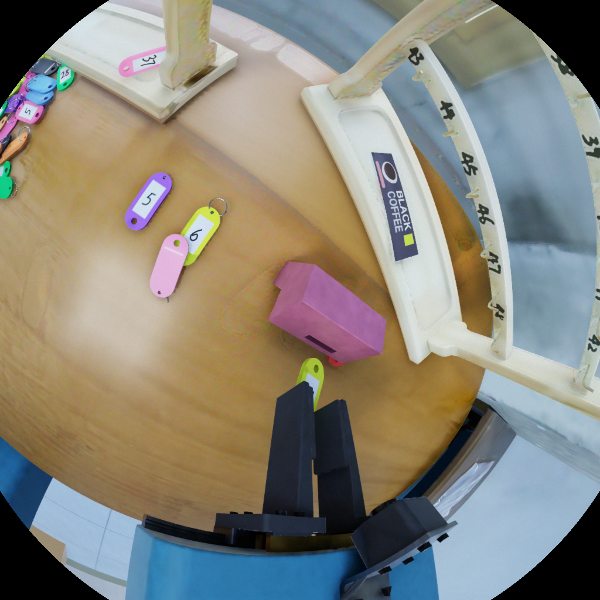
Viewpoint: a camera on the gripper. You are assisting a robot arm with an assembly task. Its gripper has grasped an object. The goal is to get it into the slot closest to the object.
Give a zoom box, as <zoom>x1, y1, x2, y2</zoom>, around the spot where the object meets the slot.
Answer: <zoom>280, 310, 380, 410</zoom>
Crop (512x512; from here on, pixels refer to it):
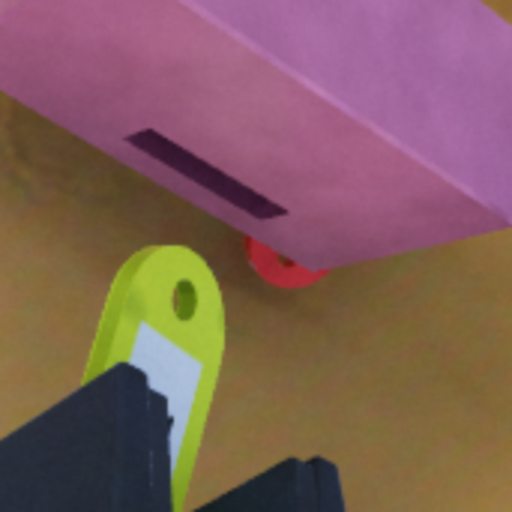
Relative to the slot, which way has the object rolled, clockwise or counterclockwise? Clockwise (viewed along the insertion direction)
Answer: clockwise
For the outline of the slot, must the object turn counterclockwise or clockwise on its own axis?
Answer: counterclockwise
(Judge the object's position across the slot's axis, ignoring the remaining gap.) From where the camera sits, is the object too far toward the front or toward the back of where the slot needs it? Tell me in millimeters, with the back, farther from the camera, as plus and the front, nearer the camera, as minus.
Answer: +2.9 mm
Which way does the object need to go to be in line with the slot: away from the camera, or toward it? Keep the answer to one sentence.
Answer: It needs to go toward the camera.
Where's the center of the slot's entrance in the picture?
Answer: [208, 176]
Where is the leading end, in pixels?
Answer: [187, 254]
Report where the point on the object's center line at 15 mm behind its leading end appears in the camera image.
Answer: [157, 363]
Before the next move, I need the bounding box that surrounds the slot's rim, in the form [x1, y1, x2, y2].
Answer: [121, 127, 291, 220]
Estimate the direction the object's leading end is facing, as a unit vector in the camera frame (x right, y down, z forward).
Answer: [0.27, -0.78, 0.57]
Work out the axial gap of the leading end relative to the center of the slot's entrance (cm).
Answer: 0.99 cm
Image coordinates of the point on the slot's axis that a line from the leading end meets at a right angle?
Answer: [188, 246]
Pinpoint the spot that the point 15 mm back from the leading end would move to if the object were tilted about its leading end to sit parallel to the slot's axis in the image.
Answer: [156, 363]
